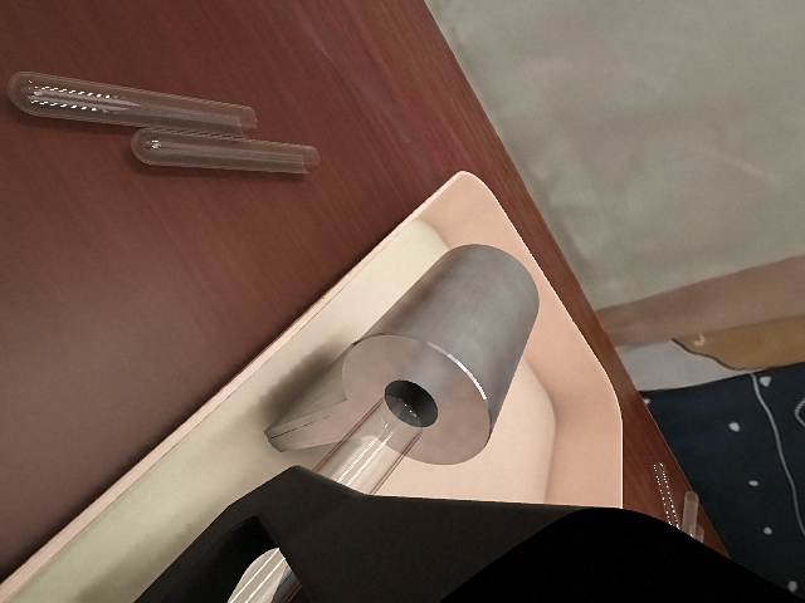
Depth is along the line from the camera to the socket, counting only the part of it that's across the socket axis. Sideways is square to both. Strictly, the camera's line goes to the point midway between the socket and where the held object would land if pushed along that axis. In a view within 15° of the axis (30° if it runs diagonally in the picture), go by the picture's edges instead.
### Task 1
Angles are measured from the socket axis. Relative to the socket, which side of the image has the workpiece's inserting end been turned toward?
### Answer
Right
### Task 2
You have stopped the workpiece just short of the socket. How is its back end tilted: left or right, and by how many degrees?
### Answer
Left, 7°
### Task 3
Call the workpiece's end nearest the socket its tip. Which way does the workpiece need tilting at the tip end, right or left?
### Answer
Left
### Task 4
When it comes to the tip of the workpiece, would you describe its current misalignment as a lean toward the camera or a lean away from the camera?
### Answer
Toward
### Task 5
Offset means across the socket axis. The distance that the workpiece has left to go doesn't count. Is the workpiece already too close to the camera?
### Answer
No
